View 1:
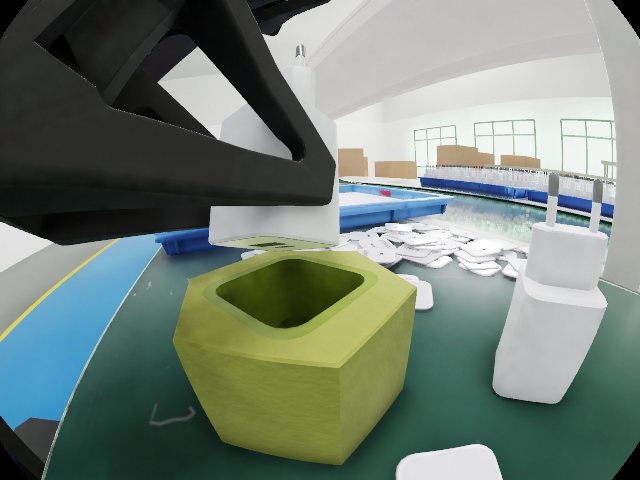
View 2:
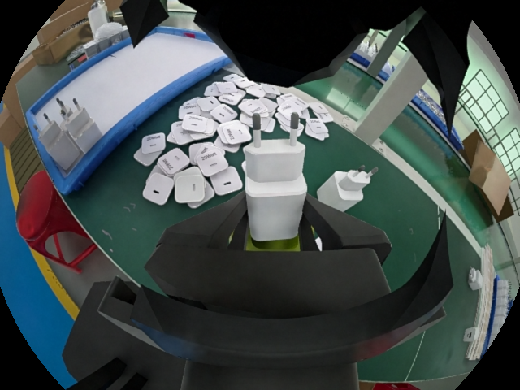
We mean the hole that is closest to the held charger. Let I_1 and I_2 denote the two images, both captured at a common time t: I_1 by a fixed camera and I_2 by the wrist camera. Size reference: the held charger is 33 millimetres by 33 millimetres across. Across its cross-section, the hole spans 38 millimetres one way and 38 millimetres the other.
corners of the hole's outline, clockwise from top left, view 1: (207, 289), (290, 256), (372, 276), (285, 335)
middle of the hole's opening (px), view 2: (275, 225)

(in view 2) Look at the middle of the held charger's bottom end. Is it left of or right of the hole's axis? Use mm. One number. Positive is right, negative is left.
-5.2

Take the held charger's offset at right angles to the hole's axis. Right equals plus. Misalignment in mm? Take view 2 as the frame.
-5.2 mm
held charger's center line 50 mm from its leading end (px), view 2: (274, 165)
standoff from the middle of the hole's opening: 11.9 mm
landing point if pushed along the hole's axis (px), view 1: (277, 280)
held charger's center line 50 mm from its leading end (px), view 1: (280, 109)

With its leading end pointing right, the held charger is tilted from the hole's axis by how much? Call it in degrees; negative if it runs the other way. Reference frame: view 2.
12

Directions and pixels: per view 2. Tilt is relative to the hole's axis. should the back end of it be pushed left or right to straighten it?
right

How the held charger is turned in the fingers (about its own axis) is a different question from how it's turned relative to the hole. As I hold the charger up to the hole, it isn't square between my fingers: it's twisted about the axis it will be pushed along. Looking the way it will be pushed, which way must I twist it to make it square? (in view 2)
Clockwise

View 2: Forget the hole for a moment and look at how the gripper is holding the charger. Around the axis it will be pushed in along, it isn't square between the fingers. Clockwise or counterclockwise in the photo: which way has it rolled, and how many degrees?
counterclockwise, 6 degrees
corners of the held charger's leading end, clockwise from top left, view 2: (249, 205), (291, 203), (299, 238), (250, 241)
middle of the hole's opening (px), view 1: (288, 284)

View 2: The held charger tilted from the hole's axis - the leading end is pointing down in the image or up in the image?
down

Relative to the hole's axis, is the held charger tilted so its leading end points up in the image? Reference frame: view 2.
no
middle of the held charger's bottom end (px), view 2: (272, 221)
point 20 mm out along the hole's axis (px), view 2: (283, 218)
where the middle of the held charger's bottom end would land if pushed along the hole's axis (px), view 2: (269, 225)

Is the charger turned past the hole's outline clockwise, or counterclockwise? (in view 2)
counterclockwise

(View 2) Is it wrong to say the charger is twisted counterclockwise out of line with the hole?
No
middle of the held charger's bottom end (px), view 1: (273, 245)

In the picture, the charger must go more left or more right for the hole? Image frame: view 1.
More right

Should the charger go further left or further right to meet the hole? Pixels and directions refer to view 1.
right
